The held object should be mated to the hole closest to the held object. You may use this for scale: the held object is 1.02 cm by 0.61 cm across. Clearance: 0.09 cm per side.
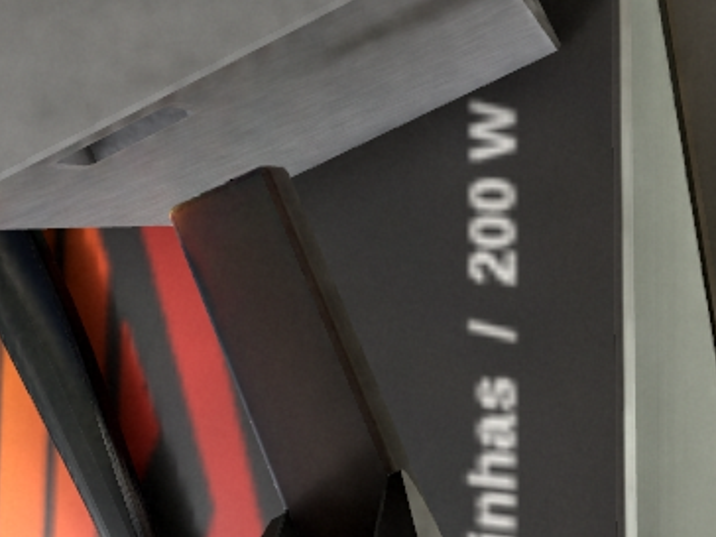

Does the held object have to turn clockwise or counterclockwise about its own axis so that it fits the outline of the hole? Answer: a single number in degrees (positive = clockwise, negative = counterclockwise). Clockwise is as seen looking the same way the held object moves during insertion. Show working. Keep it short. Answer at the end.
Across its leading end, its midline runs from (176, 209) to (276, 162)
Matched to the hole, that would run from (175, 209) to (276, 162)
So it's rolled about 2° counterclockwise
Answer: 2

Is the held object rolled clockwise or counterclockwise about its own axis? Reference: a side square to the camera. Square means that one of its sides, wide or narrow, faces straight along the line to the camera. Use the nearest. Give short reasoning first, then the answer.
Across its leading end, its midline runs from (176, 209) to (276, 162)
Square to the camera, that would run from (171, 208) to (279, 164)
So it's rolled about 18° counterclockwise
Answer: counterclockwise

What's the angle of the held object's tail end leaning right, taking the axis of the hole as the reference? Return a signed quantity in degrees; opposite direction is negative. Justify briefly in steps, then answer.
Leading end at (225, 186)
20 mm back along its center line: (315, 405)
If it were straight, that would be at (318, 404)
The difference has a component of 4.0 px left
At about 11.93 px/mm, that's 4.0 / 11.93 = 0.3 mm
Its tail end leans asin(0.3 / 20) = 1° that way, so its leading end points right
Answer: -1

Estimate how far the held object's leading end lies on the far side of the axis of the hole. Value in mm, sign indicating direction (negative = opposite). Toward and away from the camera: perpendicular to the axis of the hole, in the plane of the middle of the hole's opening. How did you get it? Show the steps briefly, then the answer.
Leading end at (225, 186), hole at (126, 137)
Gap along the axis ≈ 8.1 mm
Pushed straight in, it lands at (190, 103)
Its miss has a component of 6.8 px toward the camera
Scale that way ≈ 2.4 px/mm
Offset = 6.8 / 2.4 = 2.8 mm
Answer: -2.8
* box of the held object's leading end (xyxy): [163, 161, 286, 209]
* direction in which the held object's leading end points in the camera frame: [-0.37, -0.90, 0.25]
